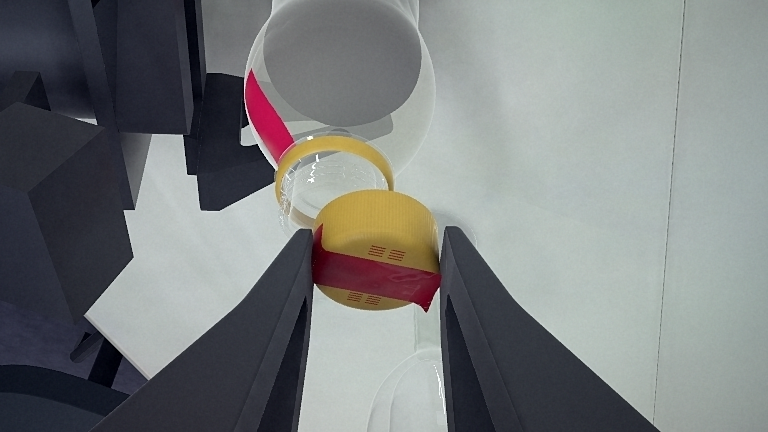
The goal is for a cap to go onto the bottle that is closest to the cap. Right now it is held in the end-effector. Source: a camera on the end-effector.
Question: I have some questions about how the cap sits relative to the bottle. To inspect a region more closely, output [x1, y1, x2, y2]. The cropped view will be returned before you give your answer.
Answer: [110, 72, 470, 432]
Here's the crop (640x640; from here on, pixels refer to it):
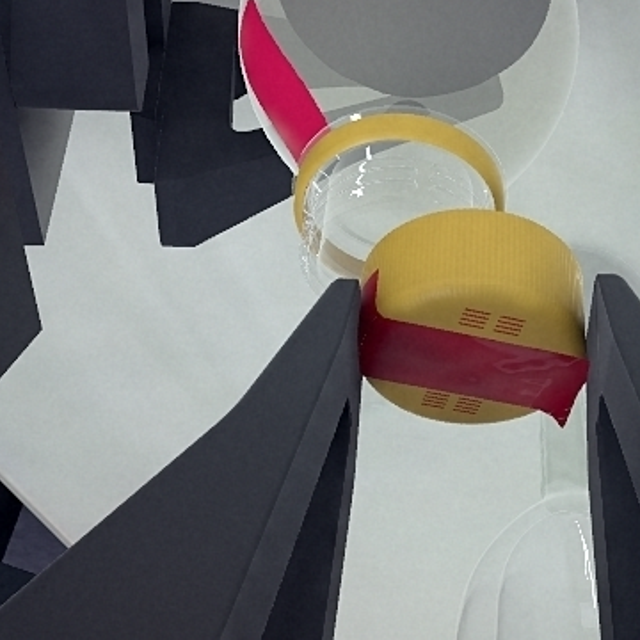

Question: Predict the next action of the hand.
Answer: Swing the cap's tail end 4° toward the viewer, pivoting on its leading end. Move the cap 10.4 mm to the left and 2.1 mm away from the viewer. Then slide it straight on.

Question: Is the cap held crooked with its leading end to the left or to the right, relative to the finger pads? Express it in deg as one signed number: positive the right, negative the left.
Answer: 0

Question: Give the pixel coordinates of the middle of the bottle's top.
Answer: [396, 271]

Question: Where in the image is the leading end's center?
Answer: [472, 287]

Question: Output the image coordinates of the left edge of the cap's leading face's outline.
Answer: [361, 282]

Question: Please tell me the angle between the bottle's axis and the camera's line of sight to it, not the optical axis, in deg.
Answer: 44°

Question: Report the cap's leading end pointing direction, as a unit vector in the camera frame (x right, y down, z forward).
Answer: [0.00, -0.73, 0.69]

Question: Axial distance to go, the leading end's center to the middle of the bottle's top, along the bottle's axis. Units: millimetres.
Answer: 4.7 mm

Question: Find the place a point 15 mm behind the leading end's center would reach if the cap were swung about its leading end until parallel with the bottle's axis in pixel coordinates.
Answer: [472, 372]

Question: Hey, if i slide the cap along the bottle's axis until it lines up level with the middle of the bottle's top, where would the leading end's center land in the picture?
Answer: [471, 263]
